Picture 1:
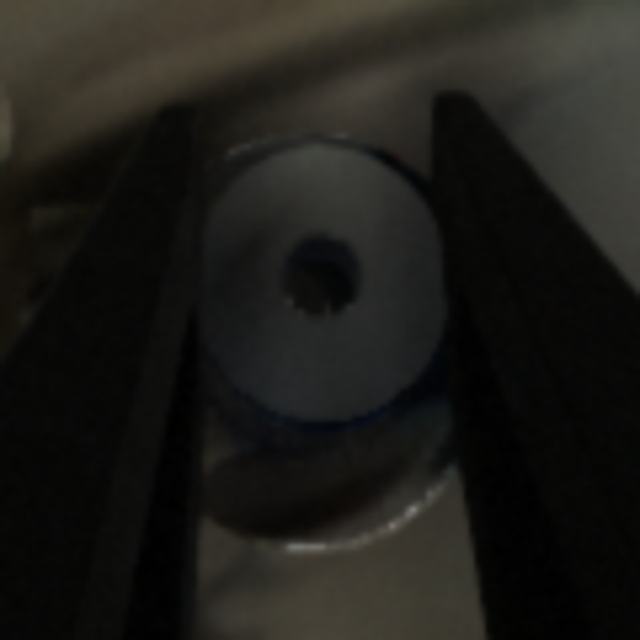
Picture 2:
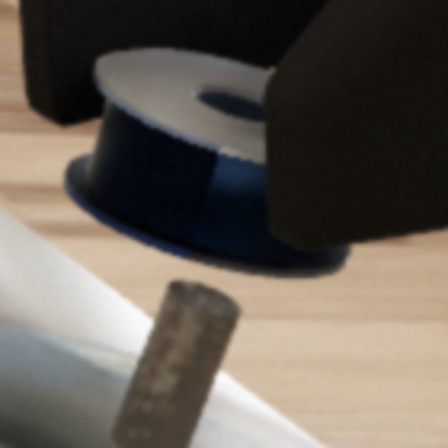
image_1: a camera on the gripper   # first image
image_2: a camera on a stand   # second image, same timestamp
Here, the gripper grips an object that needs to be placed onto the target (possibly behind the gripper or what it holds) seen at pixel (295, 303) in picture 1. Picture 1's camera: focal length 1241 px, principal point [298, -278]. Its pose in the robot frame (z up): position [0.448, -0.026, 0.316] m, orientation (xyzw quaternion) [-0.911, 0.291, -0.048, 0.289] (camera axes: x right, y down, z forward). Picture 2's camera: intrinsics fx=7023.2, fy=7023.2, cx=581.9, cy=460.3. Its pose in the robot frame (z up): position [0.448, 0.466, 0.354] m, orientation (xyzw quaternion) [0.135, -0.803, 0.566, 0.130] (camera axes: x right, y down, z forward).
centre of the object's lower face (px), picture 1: [320, 297]
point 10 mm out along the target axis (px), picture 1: [285, 284]
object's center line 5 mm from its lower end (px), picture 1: [320, 284]
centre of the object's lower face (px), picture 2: [205, 218]
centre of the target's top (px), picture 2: [205, 298]
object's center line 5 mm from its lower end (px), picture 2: [225, 153]
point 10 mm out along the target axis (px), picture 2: [254, 173]
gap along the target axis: 5 mm
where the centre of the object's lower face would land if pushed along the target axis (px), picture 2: [181, 281]
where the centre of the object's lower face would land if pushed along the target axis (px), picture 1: [323, 306]
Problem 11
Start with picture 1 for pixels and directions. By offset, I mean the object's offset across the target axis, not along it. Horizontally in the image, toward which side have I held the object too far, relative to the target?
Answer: The right.
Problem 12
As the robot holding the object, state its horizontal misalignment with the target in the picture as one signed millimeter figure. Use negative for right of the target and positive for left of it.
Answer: -3 mm
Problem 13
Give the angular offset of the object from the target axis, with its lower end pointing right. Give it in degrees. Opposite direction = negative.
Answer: -4
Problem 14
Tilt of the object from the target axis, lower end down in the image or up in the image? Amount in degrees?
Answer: 2 deg down
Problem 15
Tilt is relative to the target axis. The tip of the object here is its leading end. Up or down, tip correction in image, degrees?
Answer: Up 2°
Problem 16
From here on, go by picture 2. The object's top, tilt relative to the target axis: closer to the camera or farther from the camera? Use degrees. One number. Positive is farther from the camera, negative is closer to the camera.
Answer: 1
